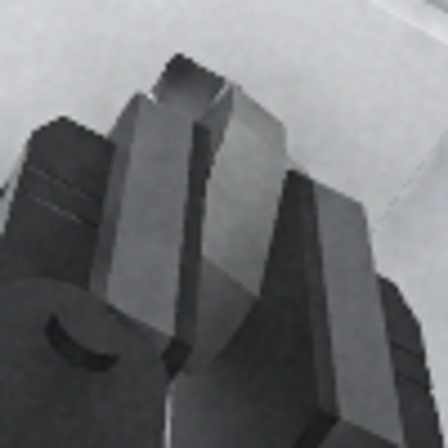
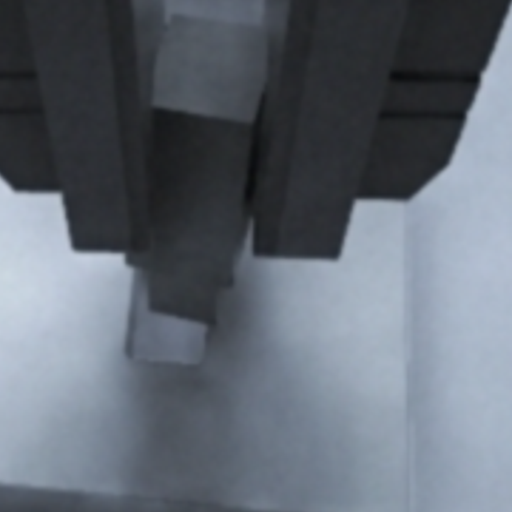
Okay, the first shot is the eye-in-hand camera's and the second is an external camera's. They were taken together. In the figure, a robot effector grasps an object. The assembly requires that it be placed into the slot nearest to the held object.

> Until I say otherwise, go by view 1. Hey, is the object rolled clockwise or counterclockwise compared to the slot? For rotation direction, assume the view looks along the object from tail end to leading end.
clockwise
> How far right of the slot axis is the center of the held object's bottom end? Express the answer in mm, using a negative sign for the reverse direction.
+3.7
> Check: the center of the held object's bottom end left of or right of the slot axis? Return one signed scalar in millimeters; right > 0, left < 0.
+3.7
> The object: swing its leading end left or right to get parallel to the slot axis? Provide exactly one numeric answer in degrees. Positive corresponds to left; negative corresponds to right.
0
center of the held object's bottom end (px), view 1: (195, 169)
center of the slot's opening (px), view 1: (159, 150)
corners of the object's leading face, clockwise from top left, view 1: (233, 83), (285, 125), (160, 251), (109, 212)
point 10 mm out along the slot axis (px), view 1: (154, 198)
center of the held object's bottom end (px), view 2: (205, 239)
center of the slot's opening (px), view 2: (171, 273)
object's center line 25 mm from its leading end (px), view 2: (211, 70)
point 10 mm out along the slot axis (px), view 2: (170, 220)
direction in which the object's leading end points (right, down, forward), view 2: [0.15, 0.47, 0.87]
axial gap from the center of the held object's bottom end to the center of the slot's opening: 3.9 mm
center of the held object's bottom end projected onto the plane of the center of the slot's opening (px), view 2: (205, 259)
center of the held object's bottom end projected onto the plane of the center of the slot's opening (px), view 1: (196, 151)
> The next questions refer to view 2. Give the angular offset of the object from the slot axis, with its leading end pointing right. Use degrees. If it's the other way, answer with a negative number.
0
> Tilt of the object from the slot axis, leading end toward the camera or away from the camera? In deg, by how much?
toward, 1°
